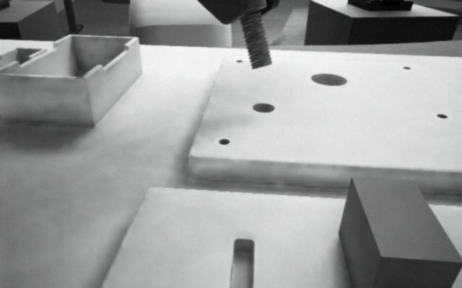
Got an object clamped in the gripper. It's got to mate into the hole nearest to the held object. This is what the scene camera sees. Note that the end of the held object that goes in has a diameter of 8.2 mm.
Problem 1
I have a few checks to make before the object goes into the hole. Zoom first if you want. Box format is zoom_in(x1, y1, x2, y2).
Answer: zoom_in(180, 0, 370, 190)
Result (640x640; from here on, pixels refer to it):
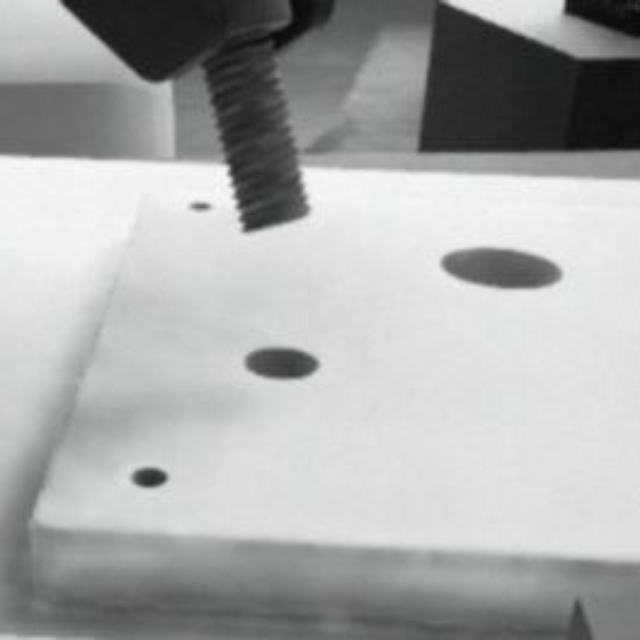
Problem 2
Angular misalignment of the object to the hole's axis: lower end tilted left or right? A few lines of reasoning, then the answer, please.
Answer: Lower end at (277, 223)
20 mm back along its center line: (233, 38)
If it were straight, that would be at (289, 33)
The difference has a component of 57.3 px left
At about 9.57 px/mm, that's 57.3 / 9.57 = 6.0 mm
Its rear end leans asin(6.0 / 20) = 17° that way, so its lower end points right
Answer: Right
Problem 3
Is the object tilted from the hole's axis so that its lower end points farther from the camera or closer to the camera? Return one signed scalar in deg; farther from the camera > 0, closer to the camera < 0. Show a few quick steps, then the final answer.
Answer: If it were straight, the object would be seen about 72° from end-on
It's seen about 87° from end-on
Its rear end leans 87 - 72 = 15° farther from the camera, so its lower end points closer to the camera
Answer: -15
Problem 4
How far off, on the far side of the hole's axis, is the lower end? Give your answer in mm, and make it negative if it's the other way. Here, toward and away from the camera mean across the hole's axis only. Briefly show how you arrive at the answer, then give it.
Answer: Lower end at (277, 223), hole at (281, 362)
Gap along the axis ≈ 17.4 mm
Pushed straight in, it lands at (268, 366)
Its miss has a component of 5.1 px closer to the camera
Scale that way ≈ 3.47 px/mm
Offset = 5.1 / 3.47 = 1.5 mm
Answer: -1.5
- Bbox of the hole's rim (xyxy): [243, 347, 318, 378]
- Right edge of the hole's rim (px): (319, 364)
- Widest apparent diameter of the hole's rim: 75 px
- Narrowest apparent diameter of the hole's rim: 31 px
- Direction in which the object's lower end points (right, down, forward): [0.26, 0.93, 0.25]
